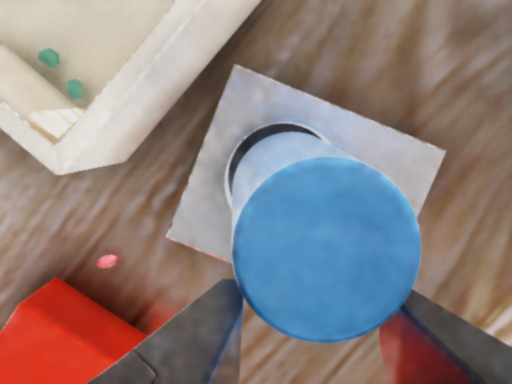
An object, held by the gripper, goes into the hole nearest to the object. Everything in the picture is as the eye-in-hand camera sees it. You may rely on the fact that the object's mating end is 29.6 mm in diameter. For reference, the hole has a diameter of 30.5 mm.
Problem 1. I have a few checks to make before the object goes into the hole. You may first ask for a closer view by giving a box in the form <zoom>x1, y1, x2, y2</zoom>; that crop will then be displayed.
<zoom>160, 70, 420, 330</zoom>
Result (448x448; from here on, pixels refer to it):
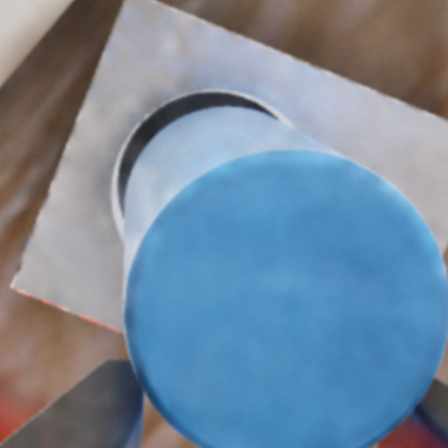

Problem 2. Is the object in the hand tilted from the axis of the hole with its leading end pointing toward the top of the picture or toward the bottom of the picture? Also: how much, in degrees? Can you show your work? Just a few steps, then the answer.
Leading end at [225, 207]
50 mm back along its center line: [275, 287]
If it were straight, that would be at [247, 255]
The difference has a component of 31.7 px toward the bottom of the picture
At about 10.11 px/mm, that's 31.7 / 10.11 = 3.1 mm
Its tail end leans asin(3.1 / 50) = 4° that way, so its leading end points toward the top of the picture
Answer: up, 4°

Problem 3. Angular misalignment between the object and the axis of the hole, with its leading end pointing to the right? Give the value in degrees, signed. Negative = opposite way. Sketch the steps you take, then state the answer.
Leading end at [225, 207]
50 mm back along its center line: [275, 287]
If it were straight, that would be at [247, 255]
The difference has a component of 28.4 px to the right
At about 10.23 px/mm, that's 28.4 / 10.23 = 2.8 mm
Its tail end leans asin(2.8 / 50) = 3° that way, so its leading end points to the left
Answer: -3

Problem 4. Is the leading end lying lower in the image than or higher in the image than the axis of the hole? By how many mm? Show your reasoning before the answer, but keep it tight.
Leading end at [225, 207], hole at [214, 194]
Gap along the axis ≈ 2.1 mm
Pushed straight in, it lands at [225, 206]
Its miss has a component of 12.4 px toward the bottom of the picture
Scale that way ≈ 6.76 px/mm
Offset = 12.4 / 6.76 = 1.8 mm
Answer: lower, 1.8 mm
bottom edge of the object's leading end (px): [224, 306]
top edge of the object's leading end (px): [227, 105]
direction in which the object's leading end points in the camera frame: [-0.04, -0.16, 0.99]
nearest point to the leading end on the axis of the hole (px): [215, 195]
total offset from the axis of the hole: 2.4 mm
